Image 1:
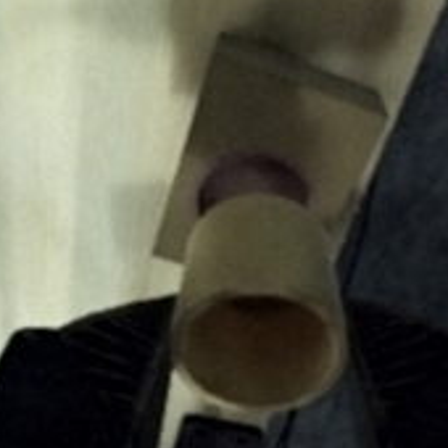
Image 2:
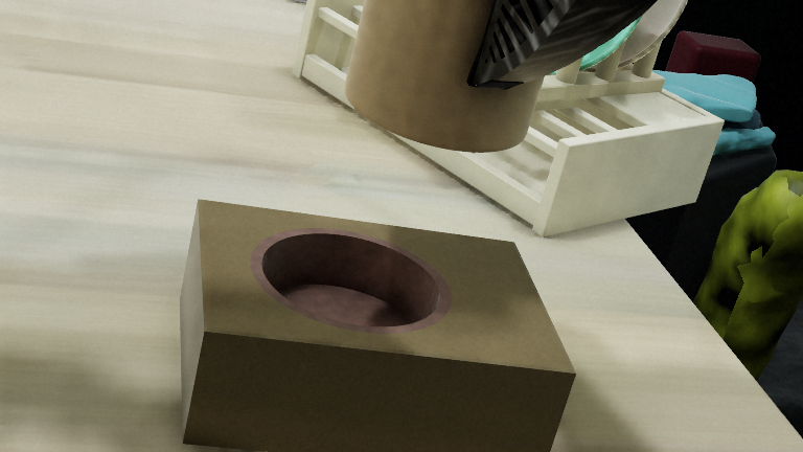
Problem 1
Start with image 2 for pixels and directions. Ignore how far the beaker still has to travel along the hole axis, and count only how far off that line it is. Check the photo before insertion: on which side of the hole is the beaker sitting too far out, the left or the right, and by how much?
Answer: The right, 13 mm

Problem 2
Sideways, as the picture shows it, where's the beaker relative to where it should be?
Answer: Too far right

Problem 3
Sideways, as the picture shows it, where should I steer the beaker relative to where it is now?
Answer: Further left

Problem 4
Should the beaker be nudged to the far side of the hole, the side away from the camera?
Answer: No

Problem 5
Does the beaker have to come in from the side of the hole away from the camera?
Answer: Yes
